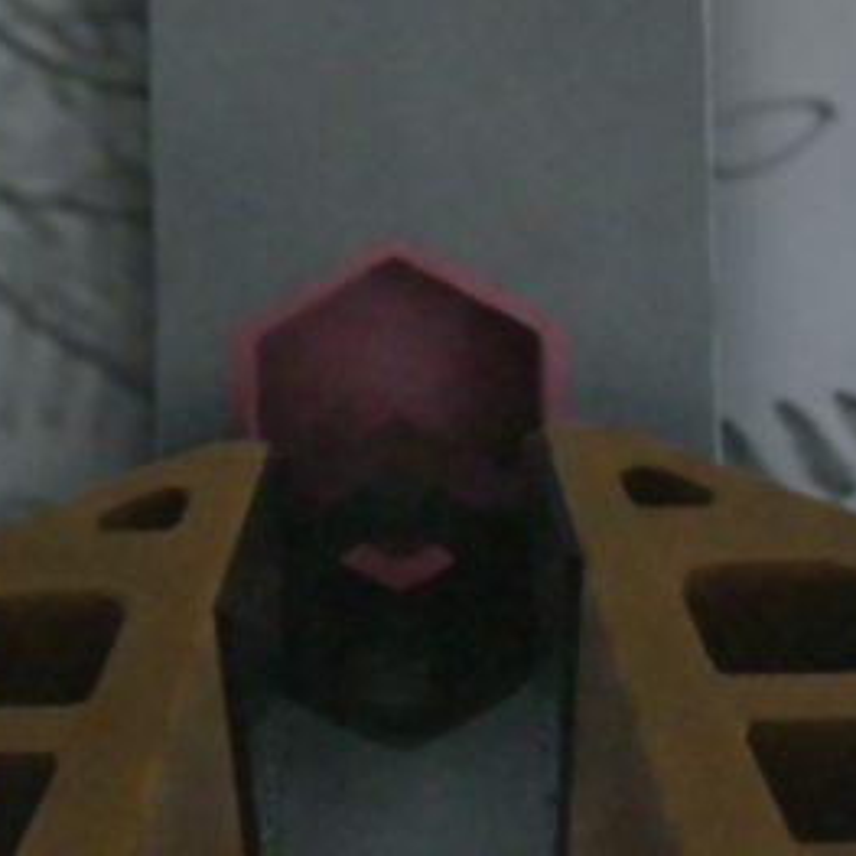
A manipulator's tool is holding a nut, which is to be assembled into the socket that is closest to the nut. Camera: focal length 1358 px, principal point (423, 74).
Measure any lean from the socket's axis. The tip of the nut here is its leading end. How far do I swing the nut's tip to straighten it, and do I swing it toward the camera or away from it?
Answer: 7°, away from the camera

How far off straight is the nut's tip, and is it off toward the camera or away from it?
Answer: 7°, toward the camera

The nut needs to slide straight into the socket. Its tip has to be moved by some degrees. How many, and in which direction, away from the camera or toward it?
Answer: 7 degrees, away from the camera.

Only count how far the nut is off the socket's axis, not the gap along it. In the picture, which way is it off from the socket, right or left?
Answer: right

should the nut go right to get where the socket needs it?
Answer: no

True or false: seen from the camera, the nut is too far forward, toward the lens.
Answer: False

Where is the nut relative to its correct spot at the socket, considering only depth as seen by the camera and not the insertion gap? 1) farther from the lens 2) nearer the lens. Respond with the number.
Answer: 1
